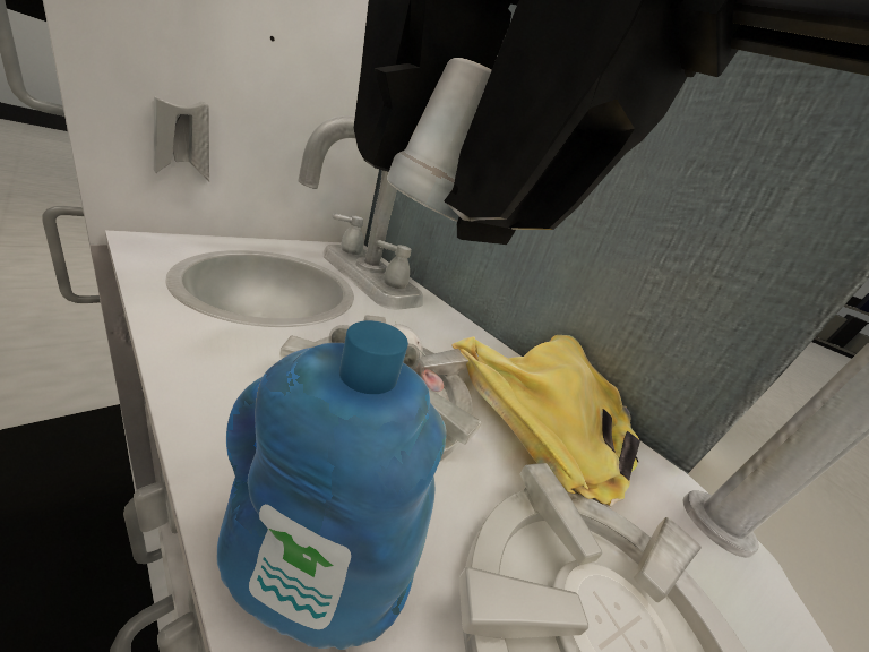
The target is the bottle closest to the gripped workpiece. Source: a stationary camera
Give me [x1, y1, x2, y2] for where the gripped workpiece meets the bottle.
[300, 100, 580, 380]
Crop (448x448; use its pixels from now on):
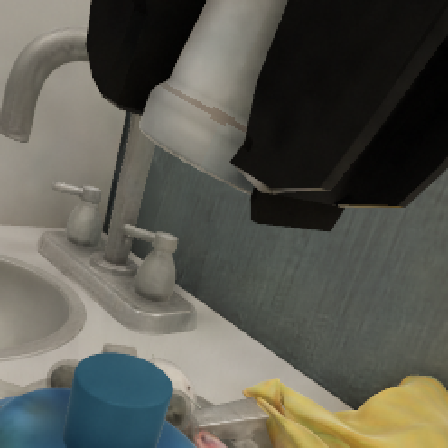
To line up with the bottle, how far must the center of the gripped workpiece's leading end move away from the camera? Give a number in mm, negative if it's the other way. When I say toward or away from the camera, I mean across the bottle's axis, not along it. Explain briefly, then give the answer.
Lower end at [222, 169], bottle at [125, 376]
Gap along the axis ≈ 32.6 mm
Pushed straight on, it lands at [164, 368]
Its miss has a component of 17.9 px farther from the camera
Scale that way ≈ 3.11 px/mm
Offset = 17.9 / 3.11 = 5.8 mm
Answer: -5.8
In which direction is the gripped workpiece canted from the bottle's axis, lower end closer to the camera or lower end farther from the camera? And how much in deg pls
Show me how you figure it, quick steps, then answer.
If it were straight, the gripped workpiece would be seen about 83° from end-on
It's seen about 84° from end-on
Its rear end leans 84 - 83 = 1° farther from the camera, so its lower end points closer to the camera
Answer: 1° closer
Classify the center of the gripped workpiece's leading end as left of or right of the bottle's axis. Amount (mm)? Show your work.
Lower end at [222, 169], bottle at [125, 376]
Gap along the axis ≈ 32.6 mm
Pushed straight on, it lands at [164, 368]
Its miss has a component of 35.0 px right
Scale that way ≈ 6.27 px/mm
Offset = 35.0 / 6.27 = 5.6 mm
Answer: 5.6 mm right
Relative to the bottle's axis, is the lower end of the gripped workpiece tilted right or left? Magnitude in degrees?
9° left
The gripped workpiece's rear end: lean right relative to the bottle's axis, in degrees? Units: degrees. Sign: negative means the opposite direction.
9
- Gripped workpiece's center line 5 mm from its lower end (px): [238, 134]
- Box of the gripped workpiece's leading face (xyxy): [137, 127, 301, 212]
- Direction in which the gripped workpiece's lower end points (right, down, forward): [-0.43, 0.81, 0.41]
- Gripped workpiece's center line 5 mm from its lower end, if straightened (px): [233, 132]
